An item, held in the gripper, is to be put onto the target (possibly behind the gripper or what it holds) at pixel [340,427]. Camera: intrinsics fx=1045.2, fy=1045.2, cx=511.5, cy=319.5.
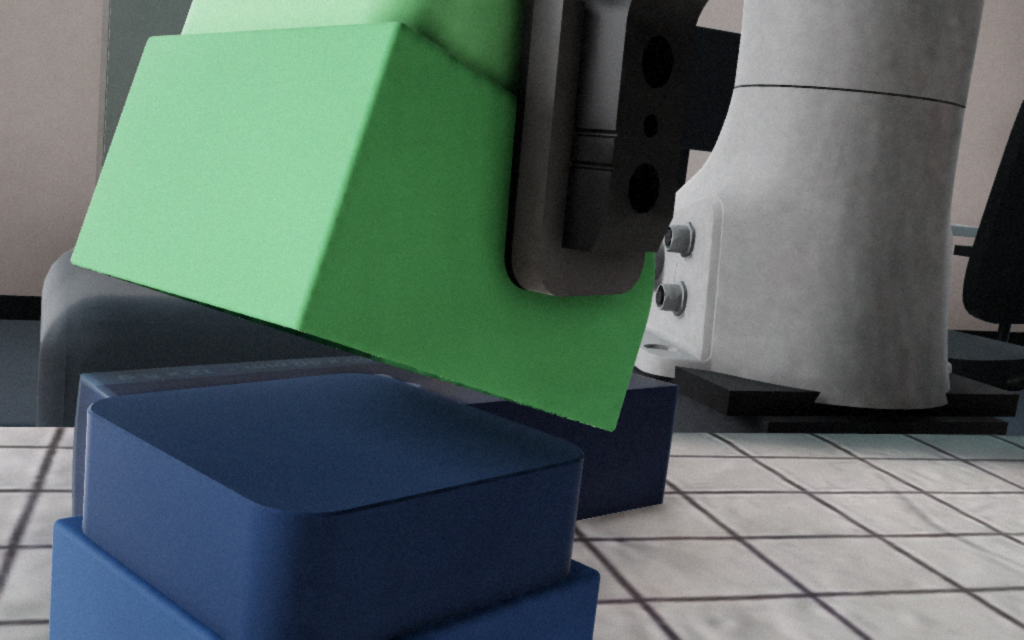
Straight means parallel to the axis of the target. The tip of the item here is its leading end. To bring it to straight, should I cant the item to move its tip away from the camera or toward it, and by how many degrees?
Tip away from the camera, 12°
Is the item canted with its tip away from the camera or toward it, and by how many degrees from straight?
Tip toward the camera, 12°
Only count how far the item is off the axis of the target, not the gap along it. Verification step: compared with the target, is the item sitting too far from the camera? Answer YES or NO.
NO
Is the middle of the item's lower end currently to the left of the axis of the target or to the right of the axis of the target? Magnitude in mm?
left, 0.5 mm
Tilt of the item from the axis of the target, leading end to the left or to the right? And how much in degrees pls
left, 13°
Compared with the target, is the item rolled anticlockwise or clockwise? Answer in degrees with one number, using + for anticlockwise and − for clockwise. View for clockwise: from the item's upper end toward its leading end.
-1
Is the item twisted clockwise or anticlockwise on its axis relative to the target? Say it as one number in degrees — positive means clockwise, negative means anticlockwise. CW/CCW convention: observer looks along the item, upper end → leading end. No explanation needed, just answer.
1
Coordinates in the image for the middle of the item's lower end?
(343, 348)
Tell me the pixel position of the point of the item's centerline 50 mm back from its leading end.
(441, 45)
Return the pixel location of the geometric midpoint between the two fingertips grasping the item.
(413, 247)
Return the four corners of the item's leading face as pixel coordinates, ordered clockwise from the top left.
(66, 262), (297, 330), (616, 433), (369, 359)
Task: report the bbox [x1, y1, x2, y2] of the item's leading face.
[66, 262, 616, 433]
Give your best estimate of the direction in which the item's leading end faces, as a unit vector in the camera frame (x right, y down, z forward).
[-0.30, 0.95, -0.08]
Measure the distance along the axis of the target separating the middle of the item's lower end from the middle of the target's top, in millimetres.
12.7 mm
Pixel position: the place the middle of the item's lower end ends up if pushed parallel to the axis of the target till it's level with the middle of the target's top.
(336, 428)
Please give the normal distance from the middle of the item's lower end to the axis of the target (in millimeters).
1.0 mm
